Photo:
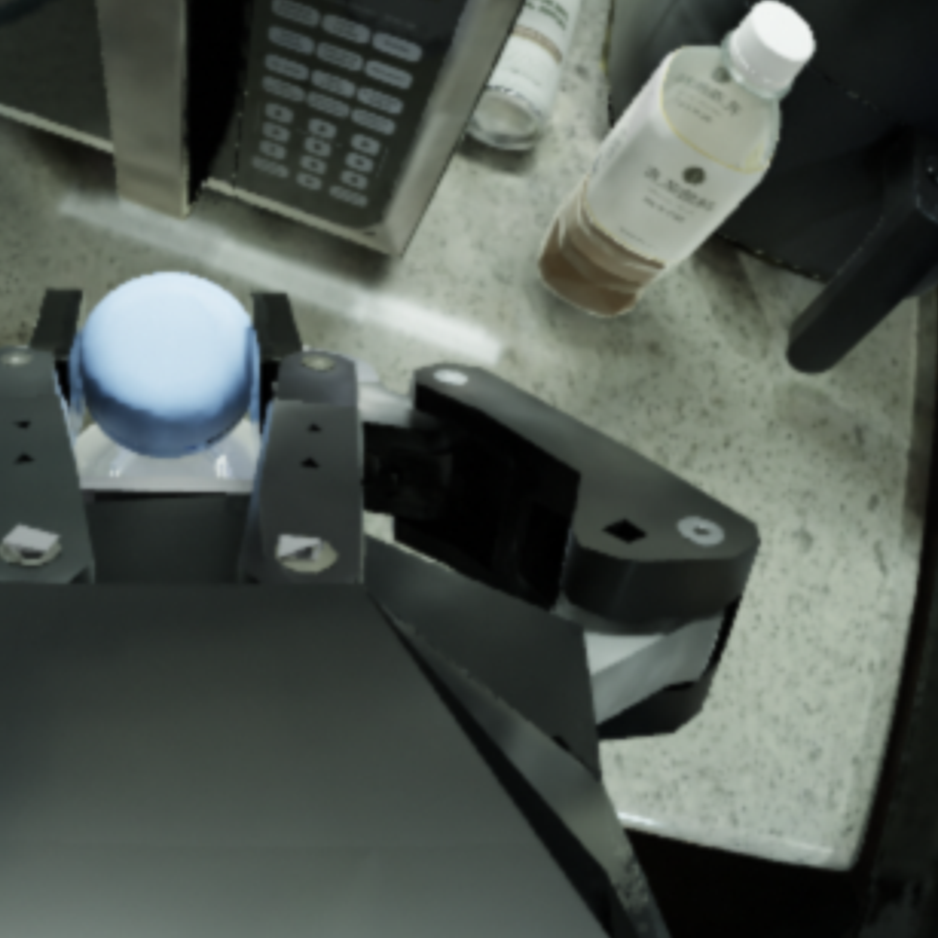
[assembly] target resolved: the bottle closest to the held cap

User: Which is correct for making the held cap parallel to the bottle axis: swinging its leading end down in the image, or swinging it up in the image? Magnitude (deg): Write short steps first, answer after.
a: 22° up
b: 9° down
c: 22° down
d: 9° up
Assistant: Leading end at (168, 380)
10 mm back along its center line: (168, 355)
If it were straight, that would be at (168, 363)
The difference has a component of 7.9 px up in the image
At about 5.29 px/mm, that's 7.9 / 5.29 = 1.5 mm
Its tail end leans asin(1.5 / 10) = 9° that way, so its leading end points down in the image
So: d

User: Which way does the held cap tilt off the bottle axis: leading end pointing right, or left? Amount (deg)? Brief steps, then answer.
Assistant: Leading end at (168, 380)
10 mm back along its center line: (168, 355)
If it were straight, that would be at (168, 363)
The difference has a component of 0.5 px right
At about 5.59 px/mm, that's 0.5 / 5.59 = 0.1 mm
Its tail end leans asin(0.1 / 10) = 1° that way, so its leading end points left
So: Left, 1°

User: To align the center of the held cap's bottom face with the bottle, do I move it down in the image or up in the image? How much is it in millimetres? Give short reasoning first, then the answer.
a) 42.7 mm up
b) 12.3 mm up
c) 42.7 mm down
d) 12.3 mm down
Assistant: Leading end at (168, 380), bottle at (169, 480)
Gap along the axis ≈ 34.3 mm
Pushed straight on, it lands at (169, 426)
Its miss has a component of 54.4 px up in the image
Scale that way ≈ 4.42 px/mm
Offset = 54.4 / 4.42 = 12.3 mm
So: d
